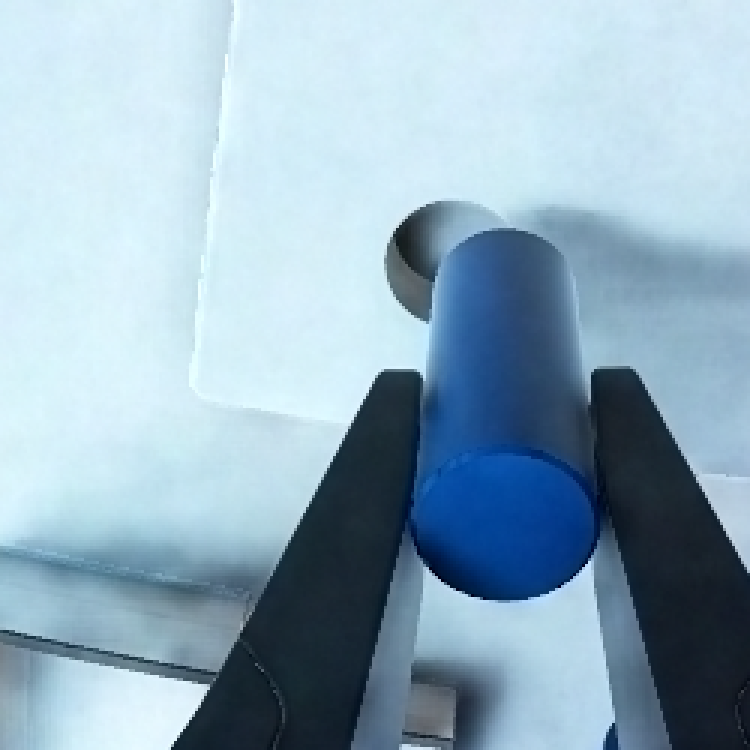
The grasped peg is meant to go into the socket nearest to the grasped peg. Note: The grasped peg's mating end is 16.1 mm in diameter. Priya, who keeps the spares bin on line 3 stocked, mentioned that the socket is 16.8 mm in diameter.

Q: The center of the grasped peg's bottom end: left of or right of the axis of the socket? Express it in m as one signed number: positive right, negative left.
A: 0.0060

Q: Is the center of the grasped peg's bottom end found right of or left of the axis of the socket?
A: right

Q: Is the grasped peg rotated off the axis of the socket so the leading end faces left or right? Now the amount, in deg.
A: 0°

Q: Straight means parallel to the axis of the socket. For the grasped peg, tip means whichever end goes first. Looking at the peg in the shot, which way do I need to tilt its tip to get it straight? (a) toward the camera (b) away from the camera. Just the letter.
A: b

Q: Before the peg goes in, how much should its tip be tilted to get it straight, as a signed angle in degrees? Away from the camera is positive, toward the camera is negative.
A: +2°

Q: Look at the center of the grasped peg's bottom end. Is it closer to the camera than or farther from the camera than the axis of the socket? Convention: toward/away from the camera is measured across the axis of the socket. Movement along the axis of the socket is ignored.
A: closer

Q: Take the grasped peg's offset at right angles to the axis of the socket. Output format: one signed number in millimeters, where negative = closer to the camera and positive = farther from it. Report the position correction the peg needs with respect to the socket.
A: 2.1
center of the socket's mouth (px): [454, 265]
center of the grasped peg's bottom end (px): [504, 292]
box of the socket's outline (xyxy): [385, 200, 523, 327]
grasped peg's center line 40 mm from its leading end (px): [507, 472]
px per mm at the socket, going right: 8.2
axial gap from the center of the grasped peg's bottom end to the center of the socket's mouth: 0.0138 m
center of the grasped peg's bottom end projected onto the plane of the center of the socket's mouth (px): [503, 249]
